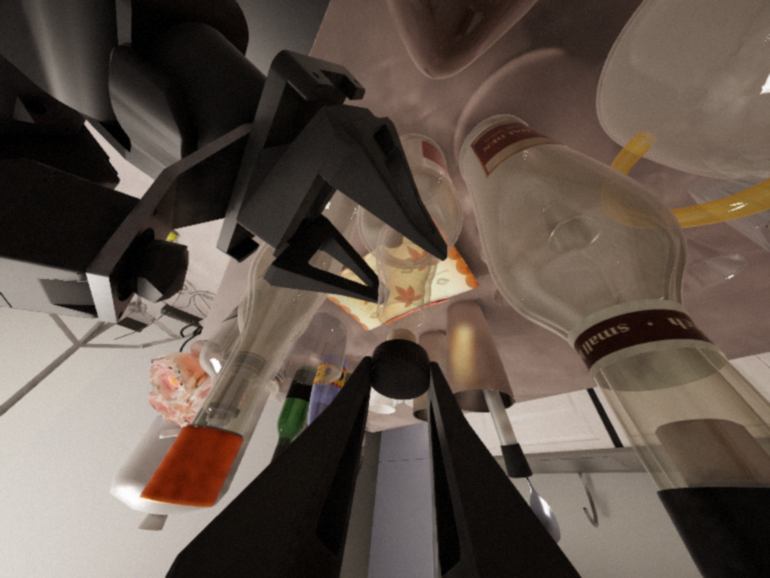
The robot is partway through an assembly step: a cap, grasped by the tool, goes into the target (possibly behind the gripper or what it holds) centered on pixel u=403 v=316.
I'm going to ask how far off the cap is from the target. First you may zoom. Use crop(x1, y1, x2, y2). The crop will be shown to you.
crop(310, 290, 450, 430)
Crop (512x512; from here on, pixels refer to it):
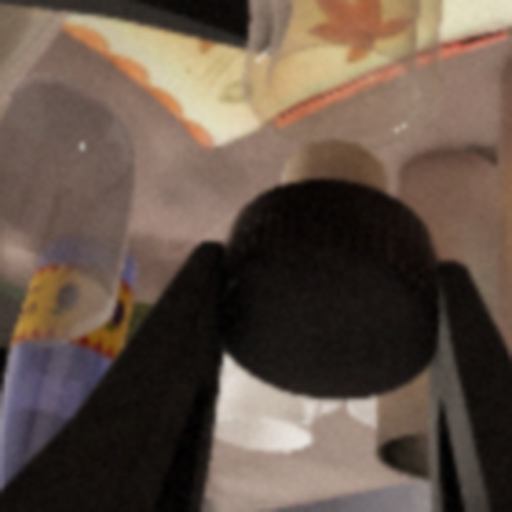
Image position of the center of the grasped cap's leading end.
[335, 175]
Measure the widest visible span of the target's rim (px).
154 px
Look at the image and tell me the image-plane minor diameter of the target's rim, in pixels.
94 px
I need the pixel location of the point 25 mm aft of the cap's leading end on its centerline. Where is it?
[326, 318]
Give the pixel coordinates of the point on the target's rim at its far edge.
[338, 141]
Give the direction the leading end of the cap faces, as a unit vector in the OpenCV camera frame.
[0.11, -0.52, 0.85]
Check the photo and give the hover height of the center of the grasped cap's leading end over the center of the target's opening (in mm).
9.2 mm
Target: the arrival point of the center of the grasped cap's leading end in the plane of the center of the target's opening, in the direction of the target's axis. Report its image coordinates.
[338, 124]
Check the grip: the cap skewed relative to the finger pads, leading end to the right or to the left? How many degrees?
0 degrees
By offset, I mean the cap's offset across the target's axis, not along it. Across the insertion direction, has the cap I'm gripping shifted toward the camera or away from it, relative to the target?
It has shifted away from the camera.
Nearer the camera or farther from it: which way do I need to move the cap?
Nearer the camera.
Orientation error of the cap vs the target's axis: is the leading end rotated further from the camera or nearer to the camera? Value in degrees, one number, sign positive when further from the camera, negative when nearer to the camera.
14
